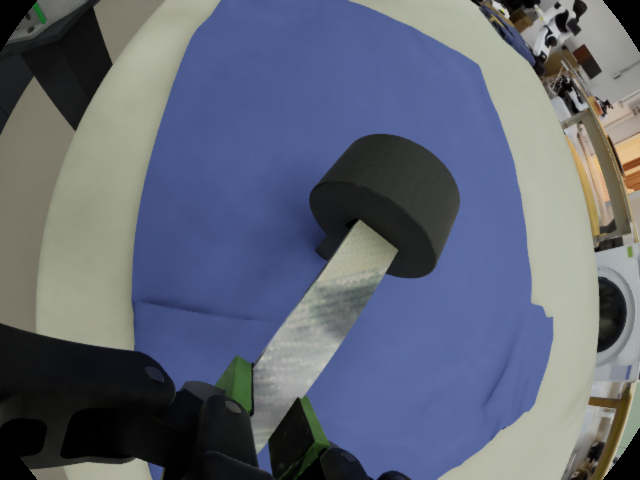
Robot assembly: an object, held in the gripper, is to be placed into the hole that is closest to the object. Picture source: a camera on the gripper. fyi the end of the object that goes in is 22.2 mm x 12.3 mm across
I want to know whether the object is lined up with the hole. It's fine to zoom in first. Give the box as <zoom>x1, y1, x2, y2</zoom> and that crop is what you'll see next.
<zoom>240, 170, 450, 380</zoom>
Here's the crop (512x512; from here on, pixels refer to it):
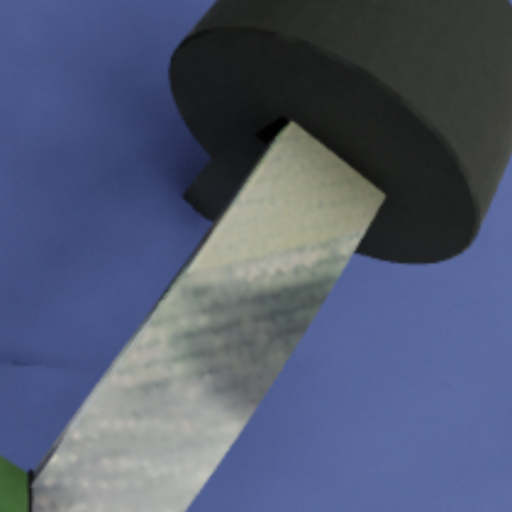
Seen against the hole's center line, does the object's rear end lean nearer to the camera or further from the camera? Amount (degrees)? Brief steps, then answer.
If it were straight, the object would be seen about 63° from end-on
It's seen about 64° from end-on
Its rear end leans 64 - 63 = 1° further from the camera, so its leading end points nearer to the camera
Answer: further, 1°
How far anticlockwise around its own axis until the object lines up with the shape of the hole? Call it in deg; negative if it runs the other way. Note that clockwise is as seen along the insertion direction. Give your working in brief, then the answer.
Across its leading end, its midline runs from [280, 131] to [371, 202]
Matched to the hole, that would run from [282, 129] to [368, 203]
So it's rolled about 6° anticlockwise
Answer: -6
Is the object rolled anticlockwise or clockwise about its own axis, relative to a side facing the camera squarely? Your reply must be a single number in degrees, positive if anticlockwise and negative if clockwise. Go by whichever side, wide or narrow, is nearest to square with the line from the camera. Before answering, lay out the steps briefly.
Across its leading end, its midline runs from [280, 131] to [371, 202]
Square to the camera, that would run from [277, 135] to [376, 199]
So it's rolled about 12° clockwise
Answer: -12
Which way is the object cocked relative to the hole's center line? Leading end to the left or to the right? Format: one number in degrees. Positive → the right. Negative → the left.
0
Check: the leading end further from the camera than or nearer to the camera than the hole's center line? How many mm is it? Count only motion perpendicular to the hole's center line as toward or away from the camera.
nearer, 2.8 mm
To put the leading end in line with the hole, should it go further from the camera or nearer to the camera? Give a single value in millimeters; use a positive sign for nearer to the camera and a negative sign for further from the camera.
-2.8
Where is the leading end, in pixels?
[326, 167]
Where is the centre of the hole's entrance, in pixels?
[312, 163]
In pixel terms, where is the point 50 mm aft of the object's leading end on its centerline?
[173, 396]
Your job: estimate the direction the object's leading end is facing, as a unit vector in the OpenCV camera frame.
[0.56, -0.76, 0.32]
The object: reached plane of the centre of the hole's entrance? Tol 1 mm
yes
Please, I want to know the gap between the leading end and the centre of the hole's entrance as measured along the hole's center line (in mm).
0.5 mm
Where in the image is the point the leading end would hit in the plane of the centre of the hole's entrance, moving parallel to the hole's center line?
[328, 165]
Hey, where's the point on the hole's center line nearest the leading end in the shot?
[311, 165]
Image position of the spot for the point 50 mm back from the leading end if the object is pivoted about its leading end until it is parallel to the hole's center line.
[175, 397]
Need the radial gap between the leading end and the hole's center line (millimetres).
3.9 mm
